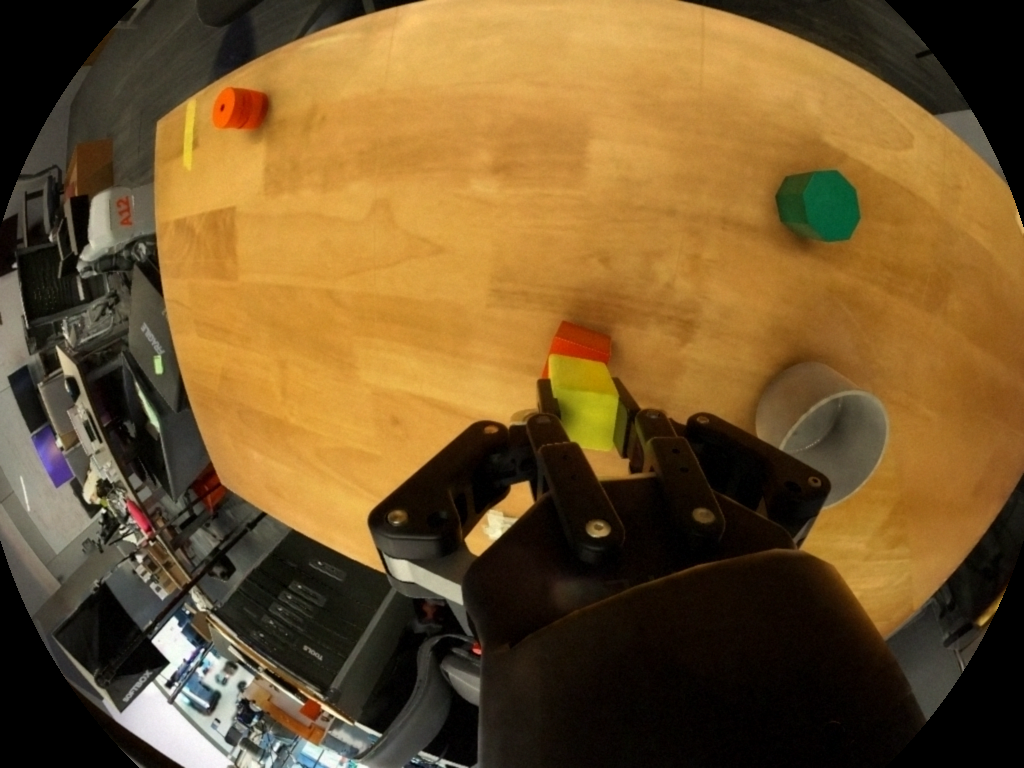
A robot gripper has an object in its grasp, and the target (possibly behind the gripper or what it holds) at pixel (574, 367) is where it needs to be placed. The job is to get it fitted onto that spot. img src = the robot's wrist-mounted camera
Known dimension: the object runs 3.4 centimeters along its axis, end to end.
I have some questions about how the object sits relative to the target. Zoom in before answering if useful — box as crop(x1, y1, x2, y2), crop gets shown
crop(500, 310, 640, 450)
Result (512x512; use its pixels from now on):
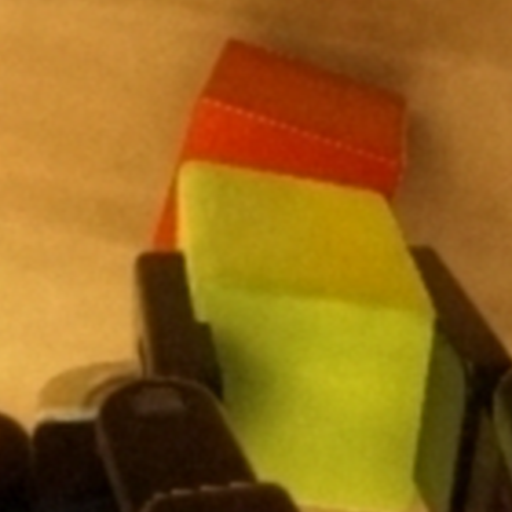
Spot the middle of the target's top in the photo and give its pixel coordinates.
(273,209)
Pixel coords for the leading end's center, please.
(278,269)
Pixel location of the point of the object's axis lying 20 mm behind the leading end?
(299,345)
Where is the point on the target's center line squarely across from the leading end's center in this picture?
(254,275)
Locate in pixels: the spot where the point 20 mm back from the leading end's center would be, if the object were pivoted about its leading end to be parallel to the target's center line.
(260,338)
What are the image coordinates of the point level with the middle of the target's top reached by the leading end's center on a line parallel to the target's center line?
(295,204)
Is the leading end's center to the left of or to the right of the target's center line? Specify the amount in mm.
3.0 mm right
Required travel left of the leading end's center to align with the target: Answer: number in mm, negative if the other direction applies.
3.0
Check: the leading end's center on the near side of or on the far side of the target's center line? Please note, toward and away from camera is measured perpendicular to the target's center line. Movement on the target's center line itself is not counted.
Near side
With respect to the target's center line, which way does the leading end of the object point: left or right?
Left
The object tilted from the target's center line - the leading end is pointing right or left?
Left
